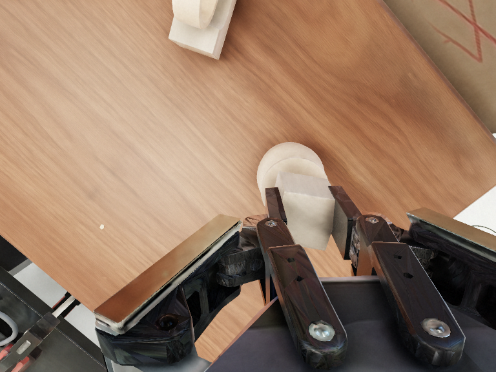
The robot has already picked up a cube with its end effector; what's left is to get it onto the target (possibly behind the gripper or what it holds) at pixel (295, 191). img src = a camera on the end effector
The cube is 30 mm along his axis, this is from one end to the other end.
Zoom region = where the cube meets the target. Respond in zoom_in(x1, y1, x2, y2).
zoom_in(230, 130, 350, 250)
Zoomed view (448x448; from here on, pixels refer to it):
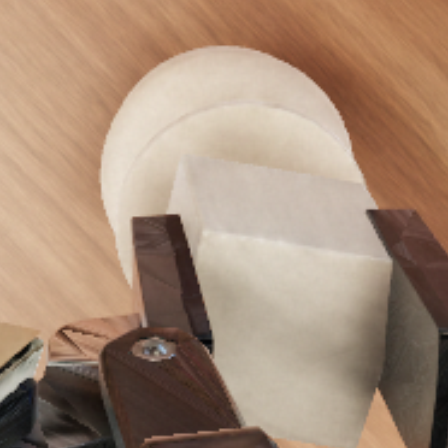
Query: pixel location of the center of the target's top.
[243, 231]
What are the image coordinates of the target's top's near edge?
[205, 109]
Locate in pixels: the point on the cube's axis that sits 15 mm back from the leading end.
[264, 294]
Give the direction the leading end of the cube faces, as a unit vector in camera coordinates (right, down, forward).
[0.01, -0.37, 0.93]
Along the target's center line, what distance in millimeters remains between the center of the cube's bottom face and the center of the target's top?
5.2 mm
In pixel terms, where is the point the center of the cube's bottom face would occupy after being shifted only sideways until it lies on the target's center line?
[246, 240]
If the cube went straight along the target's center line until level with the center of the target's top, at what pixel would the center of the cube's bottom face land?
[246, 242]
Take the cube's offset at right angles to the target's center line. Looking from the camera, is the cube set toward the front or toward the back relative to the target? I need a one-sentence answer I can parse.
It is set toward the back.
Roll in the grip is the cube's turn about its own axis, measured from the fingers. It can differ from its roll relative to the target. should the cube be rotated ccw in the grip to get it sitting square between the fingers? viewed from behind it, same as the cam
yes
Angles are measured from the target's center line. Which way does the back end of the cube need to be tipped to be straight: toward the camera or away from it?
The back end needs to be tipped toward the camera.
